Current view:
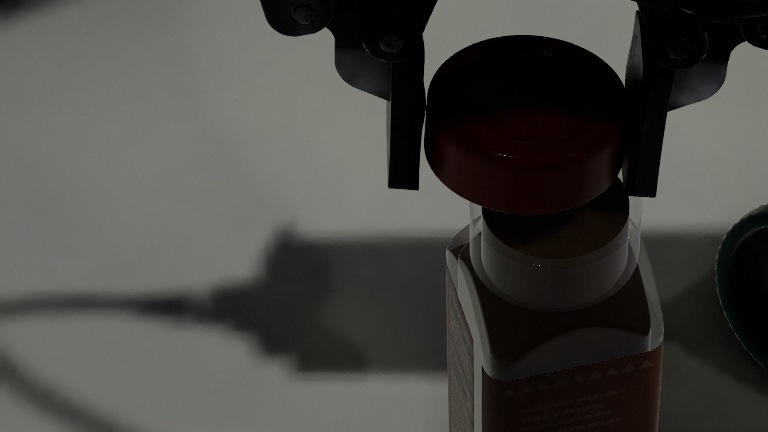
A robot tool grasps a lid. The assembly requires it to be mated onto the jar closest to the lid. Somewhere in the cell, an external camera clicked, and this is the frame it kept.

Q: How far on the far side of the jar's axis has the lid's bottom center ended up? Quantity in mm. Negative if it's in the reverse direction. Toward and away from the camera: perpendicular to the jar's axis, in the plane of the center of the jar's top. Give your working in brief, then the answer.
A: Bottom at [524, 147], jar at [555, 203]
Gap along the axis ≈ 10.7 mm
Pushed straight on, it lands at [524, 180]
Its miss has a component of 22.6 px away from the camera
Scale that way ≈ 3.27 px/mm
Offset = 22.6 / 3.27 = 6.9 mm
So: 6.9
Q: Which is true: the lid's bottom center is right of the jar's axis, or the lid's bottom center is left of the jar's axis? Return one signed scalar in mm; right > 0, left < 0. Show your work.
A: Bottom at [524, 147], jar at [555, 203]
Gap along the axis ≈ 10.7 mm
Pushed straight on, it lands at [524, 180]
Its miss has a component of 32.0 px left
Scale that way ≈ 4.5 px/mm
Offset = 32.0 / 4.5 = 7.1 mm
So: -7.1
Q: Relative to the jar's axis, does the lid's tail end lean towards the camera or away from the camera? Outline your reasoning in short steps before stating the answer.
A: Bottom at [524, 147]
10 mm back along its center line: [527, 113]
If it were straight, that would be at [524, 115]
The difference has a component of 2.3 px away from the camera
At about 3.26 px/mm, that's 2.3 / 3.26 = 0.7 mm
Its tail end leans asin(0.7 / 10) = 4° that way, so its bottom points towards the camera
So: Away
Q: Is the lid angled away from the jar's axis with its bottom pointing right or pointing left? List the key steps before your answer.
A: Bottom at [524, 147]
10 mm back along its center line: [527, 113]
If it were straight, that would be at [524, 115]
The difference has a component of 2.5 px right
At about 4.59 px/mm, that's 2.5 / 4.59 = 0.5 mm
Its tail end leans asin(0.5 / 10) = 3° that way, so its bottom points left
So: Left
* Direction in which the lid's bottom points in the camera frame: [-0.03, 0.73, 0.68]
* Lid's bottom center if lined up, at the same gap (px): [556, 170]
